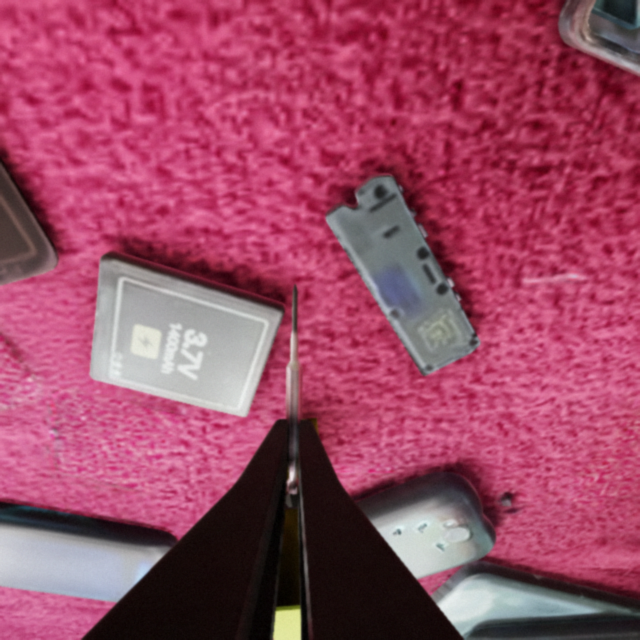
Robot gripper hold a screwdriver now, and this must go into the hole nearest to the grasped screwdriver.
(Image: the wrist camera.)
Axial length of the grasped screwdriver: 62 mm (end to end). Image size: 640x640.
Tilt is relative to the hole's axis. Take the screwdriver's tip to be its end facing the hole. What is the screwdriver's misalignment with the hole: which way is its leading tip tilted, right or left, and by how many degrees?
Left, 10 degrees
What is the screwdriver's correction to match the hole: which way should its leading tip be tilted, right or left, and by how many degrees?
Right, 10 degrees
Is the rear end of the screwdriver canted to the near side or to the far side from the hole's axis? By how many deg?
far side, 13°
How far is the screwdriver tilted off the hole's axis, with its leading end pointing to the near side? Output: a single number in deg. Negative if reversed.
+13
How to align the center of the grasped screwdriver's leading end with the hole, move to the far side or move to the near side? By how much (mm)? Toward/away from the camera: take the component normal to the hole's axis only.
near side, 0.4 mm
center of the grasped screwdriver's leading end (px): (293, 490)
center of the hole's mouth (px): (293, 499)
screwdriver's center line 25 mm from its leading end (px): (293, 415)
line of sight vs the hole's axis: 36°
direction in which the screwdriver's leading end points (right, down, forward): [-0.02, 0.97, 0.24]
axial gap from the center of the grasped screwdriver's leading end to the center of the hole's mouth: 3.2 mm
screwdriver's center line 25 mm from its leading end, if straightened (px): (281, 430)
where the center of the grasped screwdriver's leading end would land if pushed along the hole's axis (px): (294, 497)
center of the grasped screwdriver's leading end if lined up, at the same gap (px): (292, 492)
